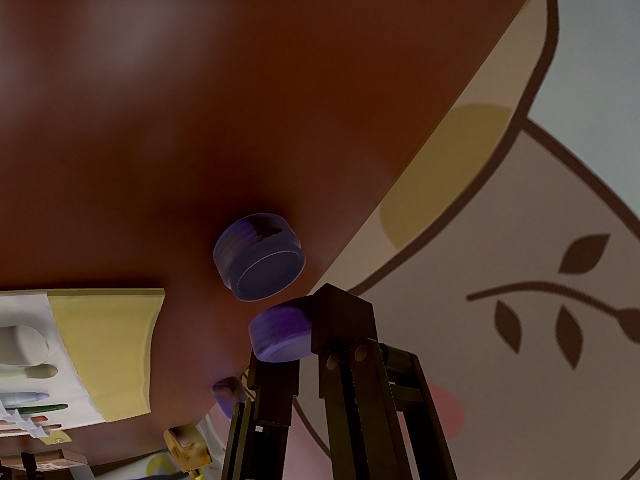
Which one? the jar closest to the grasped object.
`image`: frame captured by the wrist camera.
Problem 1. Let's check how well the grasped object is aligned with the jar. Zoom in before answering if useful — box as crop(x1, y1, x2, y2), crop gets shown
crop(170, 230, 380, 440)
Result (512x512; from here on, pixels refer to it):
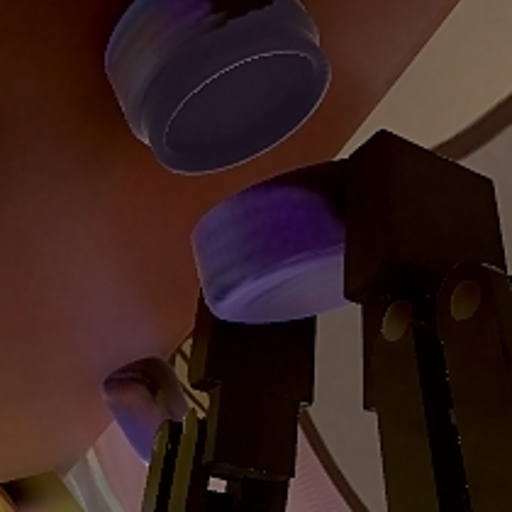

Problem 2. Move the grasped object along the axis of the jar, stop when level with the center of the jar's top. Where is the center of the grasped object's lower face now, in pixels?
[247, 113]

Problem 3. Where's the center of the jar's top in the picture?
[245, 114]

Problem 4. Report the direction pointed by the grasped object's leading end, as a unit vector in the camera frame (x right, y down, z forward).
[-0.31, -0.77, 0.55]

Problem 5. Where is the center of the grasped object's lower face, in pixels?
[311, 216]

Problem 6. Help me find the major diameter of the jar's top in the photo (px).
198 px

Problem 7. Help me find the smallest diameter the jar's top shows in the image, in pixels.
96 px

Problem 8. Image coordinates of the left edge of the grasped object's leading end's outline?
[198, 252]

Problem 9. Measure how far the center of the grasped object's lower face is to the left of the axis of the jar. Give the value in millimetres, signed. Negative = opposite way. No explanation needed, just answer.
-0.4

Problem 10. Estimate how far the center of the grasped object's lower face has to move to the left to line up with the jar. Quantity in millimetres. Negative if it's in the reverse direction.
0.4

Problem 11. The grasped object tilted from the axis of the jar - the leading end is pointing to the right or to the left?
Right

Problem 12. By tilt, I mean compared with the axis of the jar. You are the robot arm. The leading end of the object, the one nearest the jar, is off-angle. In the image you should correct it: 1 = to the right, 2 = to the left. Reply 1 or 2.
2

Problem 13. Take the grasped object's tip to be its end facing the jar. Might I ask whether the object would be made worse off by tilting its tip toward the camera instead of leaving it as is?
No

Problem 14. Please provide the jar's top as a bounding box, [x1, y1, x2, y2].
[153, 43, 331, 175]

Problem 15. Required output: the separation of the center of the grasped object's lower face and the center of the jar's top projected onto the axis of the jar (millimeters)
19.8 mm

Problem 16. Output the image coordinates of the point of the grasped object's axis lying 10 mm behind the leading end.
[331, 280]

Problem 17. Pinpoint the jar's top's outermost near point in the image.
[217, 67]

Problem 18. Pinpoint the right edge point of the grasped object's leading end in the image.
[426, 176]
